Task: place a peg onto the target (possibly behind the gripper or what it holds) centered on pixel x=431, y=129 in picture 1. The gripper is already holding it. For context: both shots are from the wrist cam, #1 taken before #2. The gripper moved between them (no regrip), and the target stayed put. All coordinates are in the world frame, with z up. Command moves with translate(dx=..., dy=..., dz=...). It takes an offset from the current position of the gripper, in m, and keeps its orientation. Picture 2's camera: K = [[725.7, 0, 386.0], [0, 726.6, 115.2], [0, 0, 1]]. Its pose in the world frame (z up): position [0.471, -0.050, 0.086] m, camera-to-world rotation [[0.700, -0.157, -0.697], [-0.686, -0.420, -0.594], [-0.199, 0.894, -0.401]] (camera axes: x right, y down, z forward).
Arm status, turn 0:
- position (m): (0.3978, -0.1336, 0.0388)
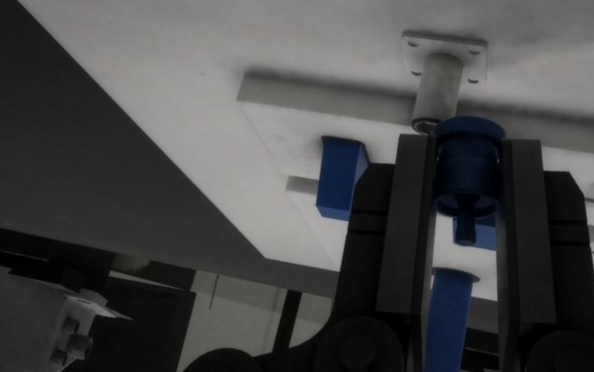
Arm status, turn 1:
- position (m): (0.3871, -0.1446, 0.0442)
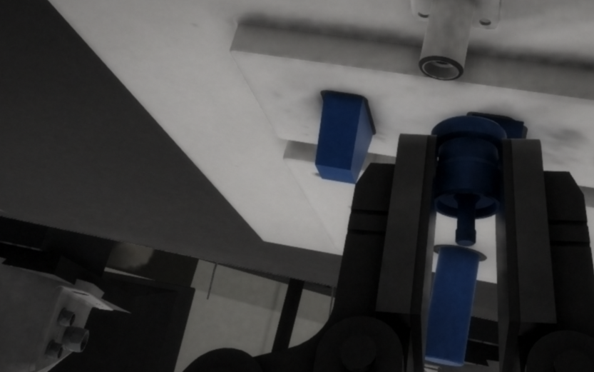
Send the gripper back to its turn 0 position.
translate(dx=0.0107, dy=0.0110, dz=-0.0054)
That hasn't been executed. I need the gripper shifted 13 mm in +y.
translate(dx=0.0000, dy=0.0130, dz=0.0000)
